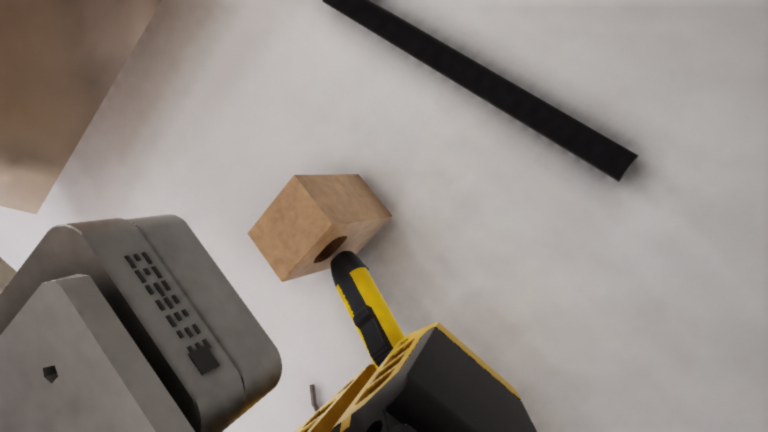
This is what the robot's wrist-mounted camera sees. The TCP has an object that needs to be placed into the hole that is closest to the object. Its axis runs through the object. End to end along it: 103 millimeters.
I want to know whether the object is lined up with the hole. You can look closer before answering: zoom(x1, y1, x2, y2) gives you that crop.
zoom(300, 200, 460, 360)
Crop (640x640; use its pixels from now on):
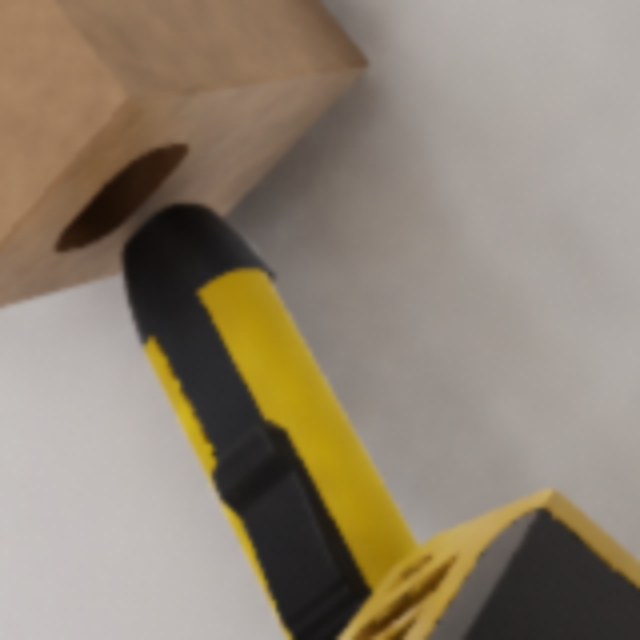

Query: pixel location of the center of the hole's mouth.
x=121, y=198

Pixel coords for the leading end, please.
x=164, y=228

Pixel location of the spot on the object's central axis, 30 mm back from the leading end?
x=301, y=487

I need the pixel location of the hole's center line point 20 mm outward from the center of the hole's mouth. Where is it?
x=247, y=364

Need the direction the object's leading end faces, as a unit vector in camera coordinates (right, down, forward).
[-0.46, -0.76, 0.46]

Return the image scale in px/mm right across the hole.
10.6

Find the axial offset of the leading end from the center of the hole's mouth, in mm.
2.2 mm

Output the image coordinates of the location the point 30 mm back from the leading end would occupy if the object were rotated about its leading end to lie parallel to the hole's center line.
x=348, y=470

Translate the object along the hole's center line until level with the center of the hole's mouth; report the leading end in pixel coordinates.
x=151, y=211

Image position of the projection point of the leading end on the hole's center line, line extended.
x=134, y=215

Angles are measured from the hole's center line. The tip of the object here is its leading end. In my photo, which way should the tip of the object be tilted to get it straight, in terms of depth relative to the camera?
Toward the camera

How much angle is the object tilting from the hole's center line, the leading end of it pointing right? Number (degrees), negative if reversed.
8.4

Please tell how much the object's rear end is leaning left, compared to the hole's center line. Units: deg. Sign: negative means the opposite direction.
8.4

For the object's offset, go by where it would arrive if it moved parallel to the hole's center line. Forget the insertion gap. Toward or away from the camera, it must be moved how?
Toward the camera
